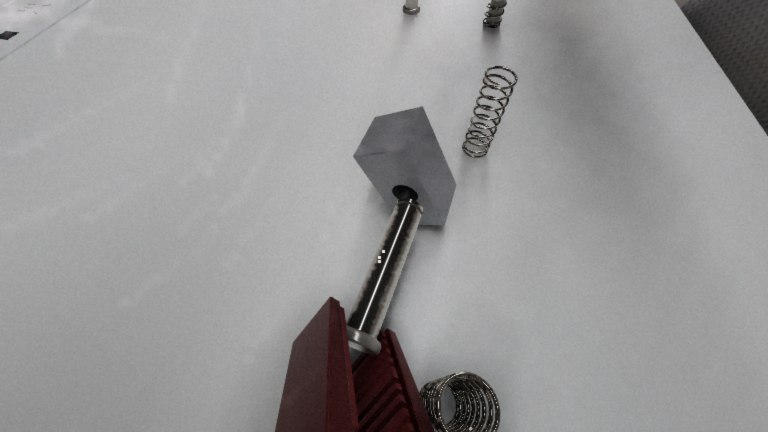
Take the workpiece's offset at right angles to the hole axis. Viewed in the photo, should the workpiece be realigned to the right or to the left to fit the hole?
Left

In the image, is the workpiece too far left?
No

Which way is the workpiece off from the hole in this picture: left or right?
right

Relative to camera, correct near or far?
Far

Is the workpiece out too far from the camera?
No
